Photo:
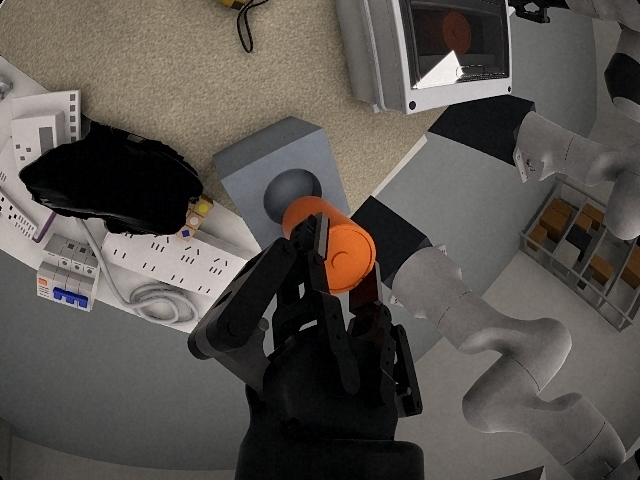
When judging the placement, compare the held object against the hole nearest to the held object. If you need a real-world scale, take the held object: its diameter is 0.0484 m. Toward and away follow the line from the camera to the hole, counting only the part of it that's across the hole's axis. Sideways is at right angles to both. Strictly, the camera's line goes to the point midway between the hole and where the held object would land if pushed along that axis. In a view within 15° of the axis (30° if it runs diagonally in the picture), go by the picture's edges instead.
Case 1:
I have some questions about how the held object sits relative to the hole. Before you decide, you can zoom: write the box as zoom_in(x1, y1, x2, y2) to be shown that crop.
zoom_in(210, 130, 430, 350)
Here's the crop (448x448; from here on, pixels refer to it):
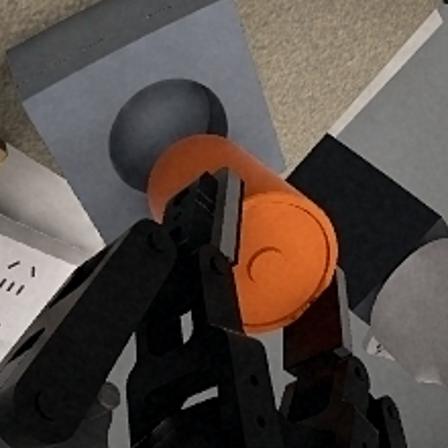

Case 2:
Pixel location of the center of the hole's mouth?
[170, 139]

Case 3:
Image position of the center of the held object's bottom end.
[202, 188]

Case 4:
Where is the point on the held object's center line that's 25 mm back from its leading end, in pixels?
[218, 207]

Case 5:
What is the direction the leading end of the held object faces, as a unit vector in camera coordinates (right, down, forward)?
[-0.28, -0.36, 0.89]

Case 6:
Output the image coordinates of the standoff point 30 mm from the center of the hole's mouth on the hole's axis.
[197, 170]

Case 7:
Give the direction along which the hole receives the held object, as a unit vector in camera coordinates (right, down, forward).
[-0.42, -0.51, 0.75]

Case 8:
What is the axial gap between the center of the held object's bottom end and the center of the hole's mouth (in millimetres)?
6.1

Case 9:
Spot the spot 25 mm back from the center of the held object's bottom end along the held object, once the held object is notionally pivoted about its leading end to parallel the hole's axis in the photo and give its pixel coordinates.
[226, 217]

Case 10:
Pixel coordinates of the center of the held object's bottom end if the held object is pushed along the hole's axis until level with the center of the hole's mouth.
[196, 181]

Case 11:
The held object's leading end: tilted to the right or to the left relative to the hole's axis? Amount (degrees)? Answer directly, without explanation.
0°

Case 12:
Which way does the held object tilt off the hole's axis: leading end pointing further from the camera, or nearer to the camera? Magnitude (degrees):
14° further

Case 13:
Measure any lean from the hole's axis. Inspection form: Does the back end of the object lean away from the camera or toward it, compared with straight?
The back end leans 14° toward the camera.

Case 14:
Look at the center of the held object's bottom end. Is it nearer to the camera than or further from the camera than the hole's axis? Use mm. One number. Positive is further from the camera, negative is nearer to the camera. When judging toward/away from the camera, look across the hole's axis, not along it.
25.8

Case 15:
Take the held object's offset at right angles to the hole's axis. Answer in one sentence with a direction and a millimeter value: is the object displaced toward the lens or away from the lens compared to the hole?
It is displaced 25.8 mm away from the lens.

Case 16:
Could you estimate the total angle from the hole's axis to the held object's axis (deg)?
14
